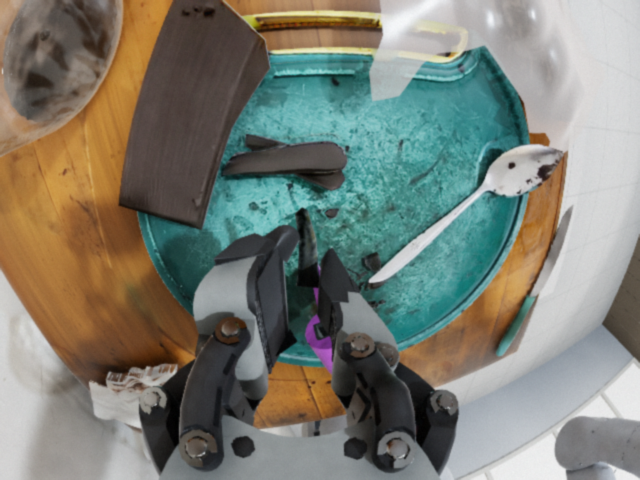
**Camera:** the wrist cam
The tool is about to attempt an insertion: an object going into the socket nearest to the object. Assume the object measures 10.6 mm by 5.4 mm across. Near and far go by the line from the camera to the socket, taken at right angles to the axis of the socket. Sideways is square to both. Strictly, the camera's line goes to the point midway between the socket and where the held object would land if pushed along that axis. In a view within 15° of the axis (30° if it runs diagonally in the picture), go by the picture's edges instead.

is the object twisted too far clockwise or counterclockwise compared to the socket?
clockwise

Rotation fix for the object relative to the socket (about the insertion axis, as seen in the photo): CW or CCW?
CCW

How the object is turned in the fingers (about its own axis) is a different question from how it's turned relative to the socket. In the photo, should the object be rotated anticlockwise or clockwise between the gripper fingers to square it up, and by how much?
It should be rotated 6° anticlockwise between the fingers.

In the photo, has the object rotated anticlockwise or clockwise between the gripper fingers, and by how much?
It has rotated 6° clockwise between the fingers.

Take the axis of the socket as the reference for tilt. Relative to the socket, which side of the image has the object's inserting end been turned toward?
Left

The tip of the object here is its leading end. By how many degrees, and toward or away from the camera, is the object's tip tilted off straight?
11 degrees, away from the camera.

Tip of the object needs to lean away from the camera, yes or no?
No

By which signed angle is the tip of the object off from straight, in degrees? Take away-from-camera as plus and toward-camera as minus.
+11°
